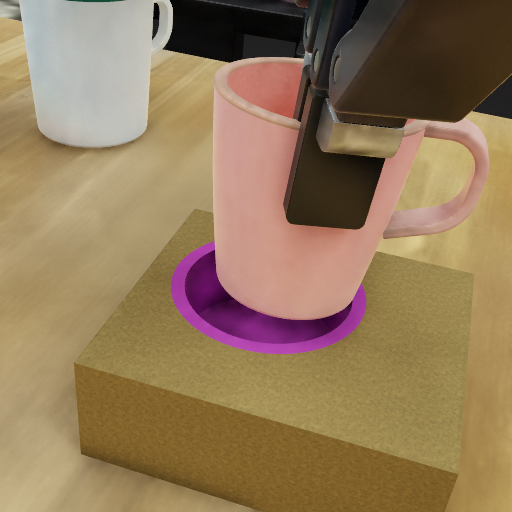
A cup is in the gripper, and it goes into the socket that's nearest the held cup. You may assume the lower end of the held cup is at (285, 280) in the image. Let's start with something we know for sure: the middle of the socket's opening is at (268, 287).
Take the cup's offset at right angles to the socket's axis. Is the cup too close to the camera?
Yes.
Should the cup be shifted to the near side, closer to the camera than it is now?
No
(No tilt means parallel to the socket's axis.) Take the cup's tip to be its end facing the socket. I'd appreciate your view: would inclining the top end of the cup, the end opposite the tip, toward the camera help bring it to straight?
Yes
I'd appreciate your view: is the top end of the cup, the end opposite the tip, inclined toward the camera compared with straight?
No
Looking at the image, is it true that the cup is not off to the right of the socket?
No
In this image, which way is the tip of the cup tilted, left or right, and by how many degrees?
Left, 3 degrees
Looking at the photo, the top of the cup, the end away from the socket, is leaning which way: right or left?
right
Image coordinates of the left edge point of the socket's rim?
(185, 277)
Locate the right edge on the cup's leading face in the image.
(354, 292)
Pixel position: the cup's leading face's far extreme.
(288, 245)
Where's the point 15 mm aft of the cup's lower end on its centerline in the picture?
(292, 242)
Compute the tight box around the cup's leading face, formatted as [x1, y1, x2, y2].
[216, 244, 354, 322]
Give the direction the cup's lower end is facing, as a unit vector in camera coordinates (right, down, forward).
[-0.14, 0.85, 0.51]
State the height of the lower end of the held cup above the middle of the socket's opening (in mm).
5.6 mm
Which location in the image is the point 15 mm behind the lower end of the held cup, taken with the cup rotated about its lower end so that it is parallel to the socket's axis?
(290, 243)
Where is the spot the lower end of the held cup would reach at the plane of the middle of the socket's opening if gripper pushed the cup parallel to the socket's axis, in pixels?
(283, 293)
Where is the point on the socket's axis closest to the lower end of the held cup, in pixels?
(270, 274)
